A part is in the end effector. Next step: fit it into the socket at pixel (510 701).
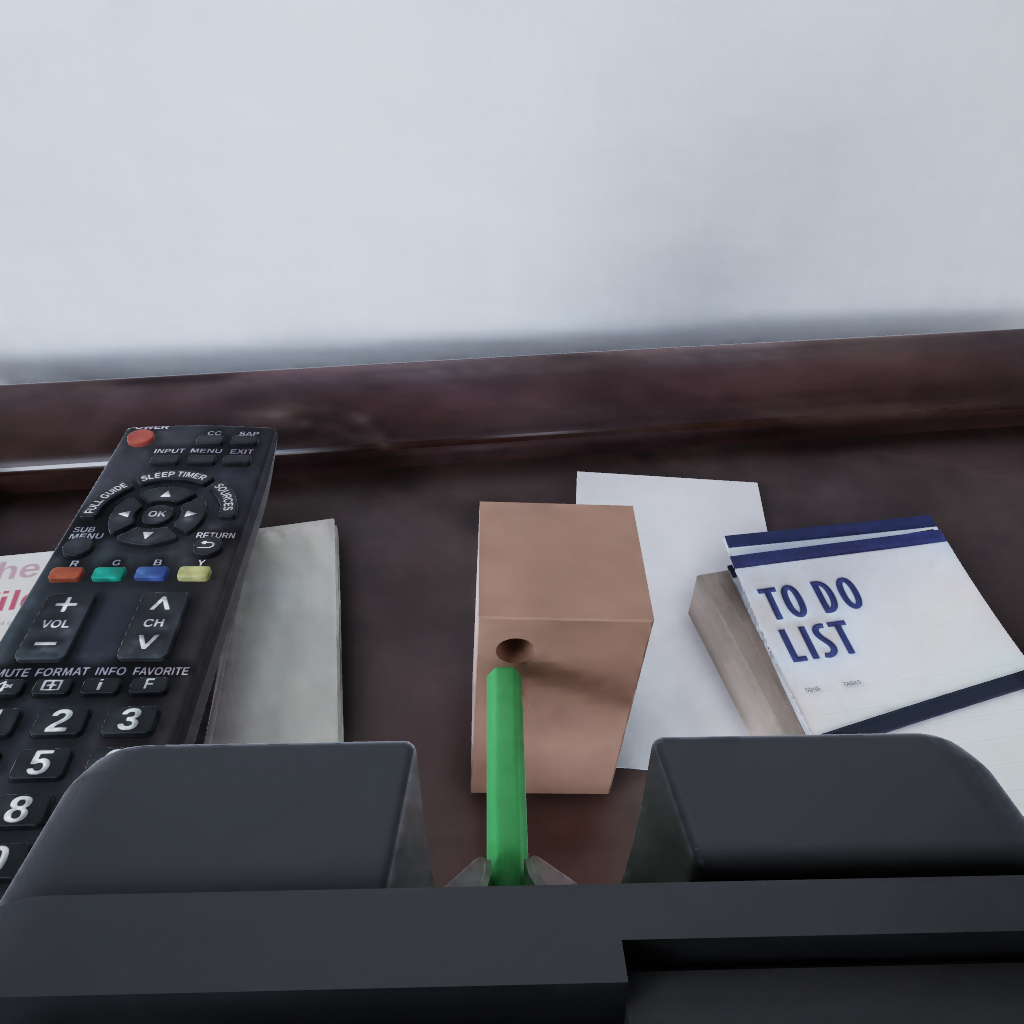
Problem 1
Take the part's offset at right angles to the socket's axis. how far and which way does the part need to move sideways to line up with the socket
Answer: 1.4 mm right

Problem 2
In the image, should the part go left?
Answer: No

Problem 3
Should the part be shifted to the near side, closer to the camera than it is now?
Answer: No

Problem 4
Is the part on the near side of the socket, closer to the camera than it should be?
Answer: Yes

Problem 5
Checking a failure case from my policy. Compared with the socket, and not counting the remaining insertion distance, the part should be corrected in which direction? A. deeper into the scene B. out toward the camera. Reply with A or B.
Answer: A
